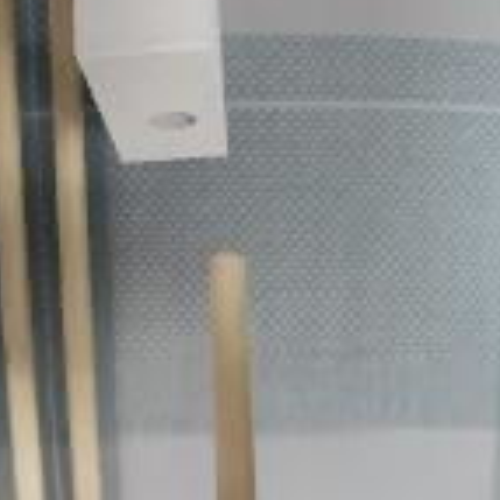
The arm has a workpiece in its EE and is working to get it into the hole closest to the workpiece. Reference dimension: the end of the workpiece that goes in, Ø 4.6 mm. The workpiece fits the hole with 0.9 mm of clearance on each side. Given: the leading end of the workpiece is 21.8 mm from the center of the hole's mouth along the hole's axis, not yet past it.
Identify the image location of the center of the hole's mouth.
(173, 120)
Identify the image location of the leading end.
(226, 253)
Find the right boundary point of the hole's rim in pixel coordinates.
(197, 119)
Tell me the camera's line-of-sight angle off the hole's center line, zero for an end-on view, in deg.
67°
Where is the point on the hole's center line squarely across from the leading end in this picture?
(180, 272)
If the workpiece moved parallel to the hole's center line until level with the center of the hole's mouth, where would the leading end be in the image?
(217, 94)
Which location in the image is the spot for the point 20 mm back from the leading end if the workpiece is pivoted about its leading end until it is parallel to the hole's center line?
(234, 412)
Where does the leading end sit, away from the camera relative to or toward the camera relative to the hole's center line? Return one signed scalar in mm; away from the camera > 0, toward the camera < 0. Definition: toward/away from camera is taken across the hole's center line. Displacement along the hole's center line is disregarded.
-8.3
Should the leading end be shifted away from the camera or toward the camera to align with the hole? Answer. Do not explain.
Away
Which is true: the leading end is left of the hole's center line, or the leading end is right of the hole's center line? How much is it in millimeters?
Right, 6.0 mm
